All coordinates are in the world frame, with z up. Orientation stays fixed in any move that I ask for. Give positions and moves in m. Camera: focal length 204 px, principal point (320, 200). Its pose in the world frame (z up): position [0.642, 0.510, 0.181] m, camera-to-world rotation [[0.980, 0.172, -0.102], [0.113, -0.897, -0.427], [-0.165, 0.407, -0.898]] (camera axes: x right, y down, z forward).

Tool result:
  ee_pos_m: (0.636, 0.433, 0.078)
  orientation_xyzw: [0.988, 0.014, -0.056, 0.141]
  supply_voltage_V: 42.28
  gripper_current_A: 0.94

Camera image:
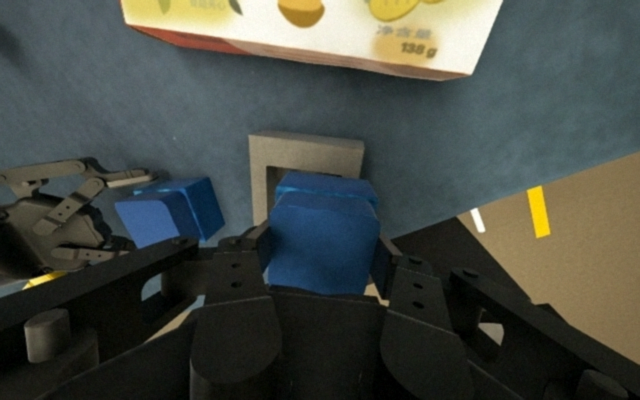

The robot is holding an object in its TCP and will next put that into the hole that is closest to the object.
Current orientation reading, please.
[0.988, 0.014, -0.056, 0.141]
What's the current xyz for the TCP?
(0.636, 0.433, 0.078)
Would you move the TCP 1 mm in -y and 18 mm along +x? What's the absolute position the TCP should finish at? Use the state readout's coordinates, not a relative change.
(0.654, 0.432, 0.078)
